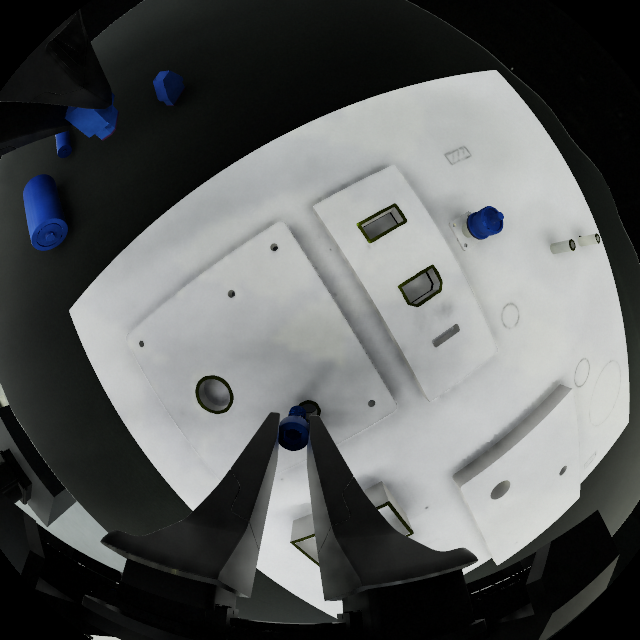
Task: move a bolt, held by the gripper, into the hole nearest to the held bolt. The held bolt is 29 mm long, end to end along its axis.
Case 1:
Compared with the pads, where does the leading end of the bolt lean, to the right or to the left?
Right
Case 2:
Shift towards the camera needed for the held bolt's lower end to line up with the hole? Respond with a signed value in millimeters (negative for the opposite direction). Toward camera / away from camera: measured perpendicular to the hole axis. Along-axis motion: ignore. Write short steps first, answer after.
Leading end at [297, 413], hole at [308, 411]
Gap along the axis ≈ 4.5 mm
Pushed straight in, it lands at [298, 409]
Its miss has a component of 0.9 px nearer to the camera
Scale that way ≈ 1.81 px/mm
Offset = 0.9 / 1.81 = 0.5 mm
=> -0.5
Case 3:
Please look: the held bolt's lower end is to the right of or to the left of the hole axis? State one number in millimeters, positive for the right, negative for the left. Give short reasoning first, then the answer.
Leading end at [297, 413], hole at [308, 411]
Gap along the axis ≈ 4.5 mm
Pushed straight in, it lands at [298, 409]
Its miss has a component of 10.2 px to the left
Scale that way ≈ 2.01 px/mm
Offset = 10.2 / 2.01 = 5.1 mm
=> -5.1
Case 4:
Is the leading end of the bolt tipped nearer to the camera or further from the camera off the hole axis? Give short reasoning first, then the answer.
If it were straight, the bolt would be seen about 24° from end-on
It's seen about 20° from end-on
Its tail end leans 24 - 20 = 4° nearer to the camera, so its leading end points further from the camera
=> Further
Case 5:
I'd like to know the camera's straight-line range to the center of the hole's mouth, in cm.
13.7 cm
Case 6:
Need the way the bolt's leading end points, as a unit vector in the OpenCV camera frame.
[-0.01, 0.00, 1.00]
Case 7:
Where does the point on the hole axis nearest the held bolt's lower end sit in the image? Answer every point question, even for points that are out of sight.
[308, 415]
